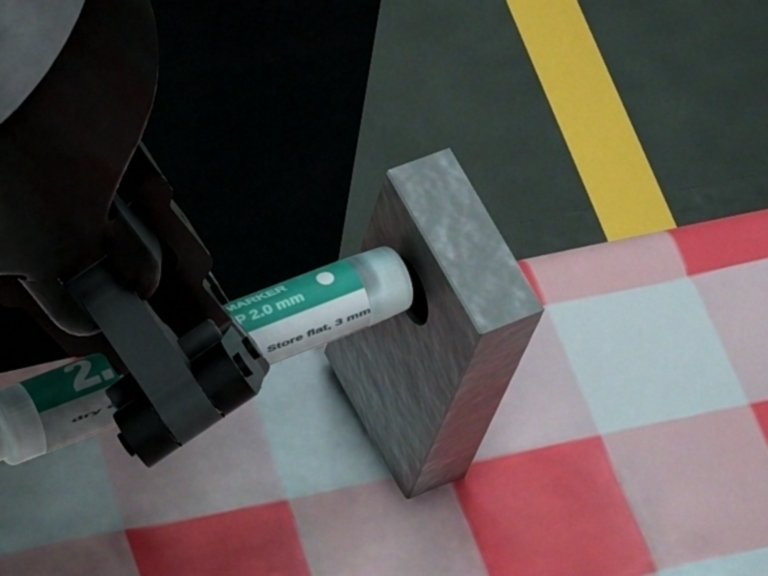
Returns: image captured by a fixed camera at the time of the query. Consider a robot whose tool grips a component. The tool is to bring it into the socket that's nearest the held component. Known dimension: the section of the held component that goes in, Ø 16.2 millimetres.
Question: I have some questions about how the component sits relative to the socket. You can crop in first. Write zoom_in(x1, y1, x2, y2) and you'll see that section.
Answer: zoom_in(200, 170, 440, 410)
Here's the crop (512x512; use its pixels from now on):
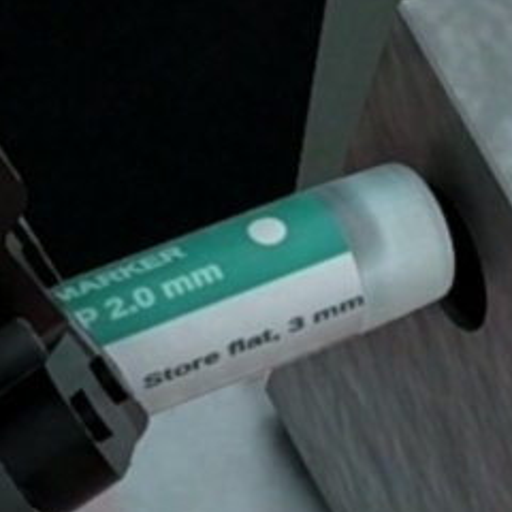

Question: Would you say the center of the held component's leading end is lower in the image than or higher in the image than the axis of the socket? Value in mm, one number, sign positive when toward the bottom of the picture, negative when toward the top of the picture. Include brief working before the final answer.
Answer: Leading end at [424, 226], socket at [446, 256]
Gap along the axis ≈ 2.4 mm
Pushed straight in, it lands at [444, 219]
Its miss has a component of 35.8 px toward the top of the picture
Scale that way ≈ 9.38 px/mm
Offset = 35.8 / 9.38 = 3.8 mm
Final answer: -3.8

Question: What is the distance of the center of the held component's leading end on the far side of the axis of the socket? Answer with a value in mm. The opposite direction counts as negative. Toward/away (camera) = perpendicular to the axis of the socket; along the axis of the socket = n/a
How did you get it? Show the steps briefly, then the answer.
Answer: Leading end at [424, 226], socket at [446, 256]
Gap along the axis ≈ 2.4 mm
Pushed straight in, it lands at [444, 219]
Its miss has a component of 11.3 px to the near side
Scale that way ≈ 3.51 px/mm
Offset = 11.3 / 3.51 = 3.2 mm
Final answer: -3.2

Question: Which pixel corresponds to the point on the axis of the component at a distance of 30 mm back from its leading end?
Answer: [175, 322]

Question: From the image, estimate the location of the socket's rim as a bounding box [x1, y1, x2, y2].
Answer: [407, 181, 486, 331]

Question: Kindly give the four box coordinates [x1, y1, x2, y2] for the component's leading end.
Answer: [389, 158, 460, 294]

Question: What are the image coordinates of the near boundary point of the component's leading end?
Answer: [449, 217]

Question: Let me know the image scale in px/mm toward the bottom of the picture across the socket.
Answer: 9.4

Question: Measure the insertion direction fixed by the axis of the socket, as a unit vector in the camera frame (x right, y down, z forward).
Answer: [0.87, -0.33, 0.37]

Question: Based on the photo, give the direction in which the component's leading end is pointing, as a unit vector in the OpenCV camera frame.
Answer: [0.87, -0.34, 0.36]

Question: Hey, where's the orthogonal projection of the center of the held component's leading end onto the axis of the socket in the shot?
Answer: [427, 264]
